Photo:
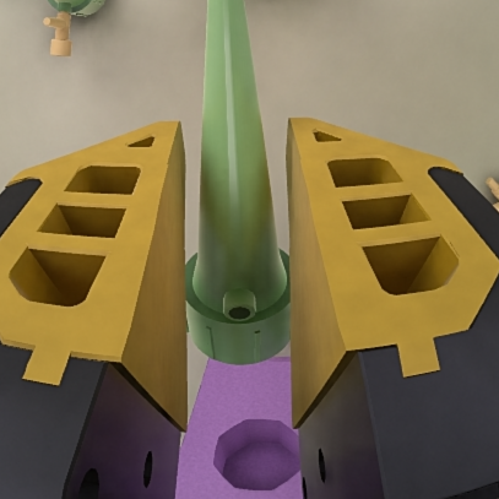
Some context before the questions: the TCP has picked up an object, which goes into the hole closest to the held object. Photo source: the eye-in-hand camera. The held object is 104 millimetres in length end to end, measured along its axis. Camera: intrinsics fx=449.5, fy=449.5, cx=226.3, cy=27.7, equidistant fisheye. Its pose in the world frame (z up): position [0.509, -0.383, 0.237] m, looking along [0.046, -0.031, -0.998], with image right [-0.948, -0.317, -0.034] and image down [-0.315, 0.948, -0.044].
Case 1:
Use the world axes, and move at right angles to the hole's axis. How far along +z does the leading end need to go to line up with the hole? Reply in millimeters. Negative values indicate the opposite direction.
+7.3
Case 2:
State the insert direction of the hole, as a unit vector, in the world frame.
[-0.39, 0.87, -0.30]
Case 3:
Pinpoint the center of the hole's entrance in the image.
[258, 453]
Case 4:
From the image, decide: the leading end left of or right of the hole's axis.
right
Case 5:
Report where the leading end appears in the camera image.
[241, 321]
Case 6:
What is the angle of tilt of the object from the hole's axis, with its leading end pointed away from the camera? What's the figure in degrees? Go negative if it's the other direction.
+3
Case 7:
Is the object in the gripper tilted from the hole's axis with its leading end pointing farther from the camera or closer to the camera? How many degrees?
3 degrees farther
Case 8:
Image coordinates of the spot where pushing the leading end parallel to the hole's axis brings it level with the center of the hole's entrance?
[258, 438]
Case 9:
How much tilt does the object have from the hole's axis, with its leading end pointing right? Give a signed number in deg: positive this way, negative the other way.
-3
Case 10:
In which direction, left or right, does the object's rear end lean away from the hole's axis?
right
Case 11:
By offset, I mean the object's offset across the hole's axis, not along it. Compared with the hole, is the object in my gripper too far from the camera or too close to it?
It's too far from the camera.
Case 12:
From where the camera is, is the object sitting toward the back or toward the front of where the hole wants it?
back
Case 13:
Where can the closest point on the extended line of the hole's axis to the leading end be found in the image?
[240, 342]
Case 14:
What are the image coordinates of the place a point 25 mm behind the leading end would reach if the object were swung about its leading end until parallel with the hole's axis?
[233, 262]
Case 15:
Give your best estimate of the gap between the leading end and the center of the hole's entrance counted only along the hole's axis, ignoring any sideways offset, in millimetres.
88.6
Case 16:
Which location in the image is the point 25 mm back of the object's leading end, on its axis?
[239, 265]
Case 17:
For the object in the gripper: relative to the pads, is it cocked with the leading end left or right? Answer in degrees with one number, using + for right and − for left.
+1
